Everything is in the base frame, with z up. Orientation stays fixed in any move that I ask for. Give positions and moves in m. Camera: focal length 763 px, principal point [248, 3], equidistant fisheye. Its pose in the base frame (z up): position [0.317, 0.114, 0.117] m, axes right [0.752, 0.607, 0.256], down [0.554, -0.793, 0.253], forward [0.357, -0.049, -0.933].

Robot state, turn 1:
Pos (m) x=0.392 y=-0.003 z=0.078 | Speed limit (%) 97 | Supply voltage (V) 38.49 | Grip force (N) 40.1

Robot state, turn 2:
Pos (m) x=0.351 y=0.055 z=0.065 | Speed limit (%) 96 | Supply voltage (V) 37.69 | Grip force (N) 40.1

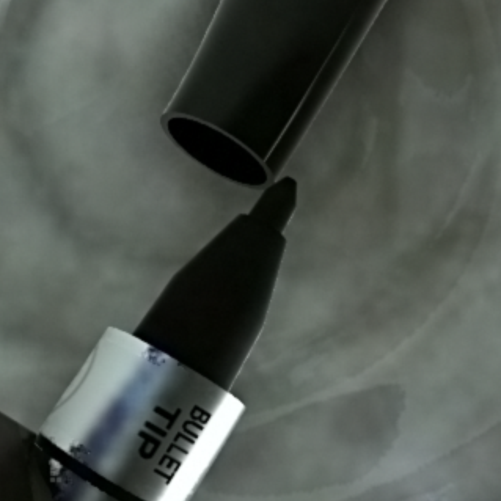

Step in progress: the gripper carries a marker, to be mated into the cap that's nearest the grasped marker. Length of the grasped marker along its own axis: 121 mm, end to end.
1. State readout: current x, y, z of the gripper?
x=0.351 y=0.055 z=0.065
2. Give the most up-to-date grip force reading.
40.1 N
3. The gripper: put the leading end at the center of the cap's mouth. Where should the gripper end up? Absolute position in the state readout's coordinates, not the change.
x=0.347 y=0.050 z=0.055
